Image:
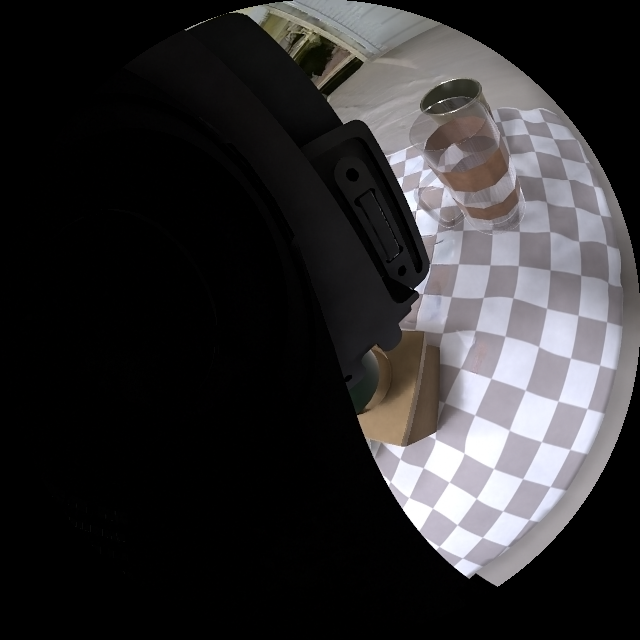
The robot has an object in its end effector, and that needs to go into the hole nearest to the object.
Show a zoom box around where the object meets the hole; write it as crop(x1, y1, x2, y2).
crop(260, 300, 420, 460)
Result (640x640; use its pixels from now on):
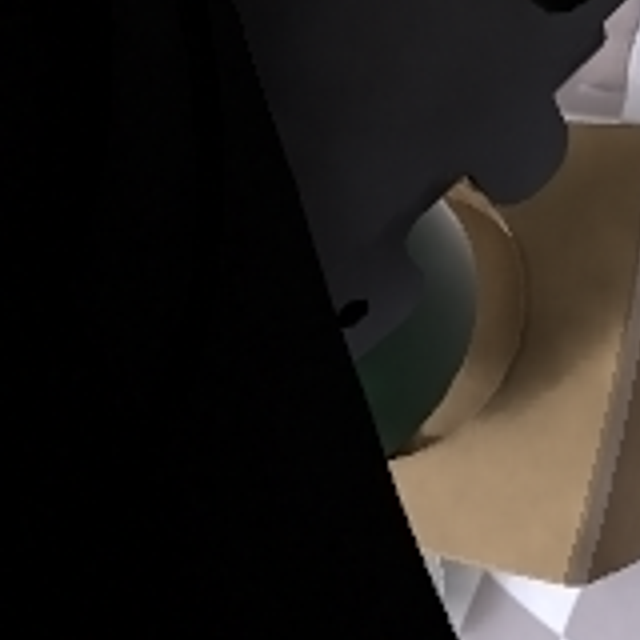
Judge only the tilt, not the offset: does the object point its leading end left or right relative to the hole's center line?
right
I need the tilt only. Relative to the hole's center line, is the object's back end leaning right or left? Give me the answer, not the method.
left
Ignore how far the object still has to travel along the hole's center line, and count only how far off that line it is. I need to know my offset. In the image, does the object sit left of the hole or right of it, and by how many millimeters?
Left of it, 4.0 mm
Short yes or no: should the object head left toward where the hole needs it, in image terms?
No
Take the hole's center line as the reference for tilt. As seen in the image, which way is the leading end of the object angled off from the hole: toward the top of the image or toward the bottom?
bottom
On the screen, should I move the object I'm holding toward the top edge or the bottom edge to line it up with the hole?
top
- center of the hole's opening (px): (370,308)
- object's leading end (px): (311,322)
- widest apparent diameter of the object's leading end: 354 px
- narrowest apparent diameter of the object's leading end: 268 px
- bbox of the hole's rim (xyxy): [231, 166, 525, 463]
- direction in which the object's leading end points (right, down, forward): [0.55, 0.60, 0.57]
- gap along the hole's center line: 0.0257 m
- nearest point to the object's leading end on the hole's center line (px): (327,270)
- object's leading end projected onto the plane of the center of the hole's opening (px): (357,355)
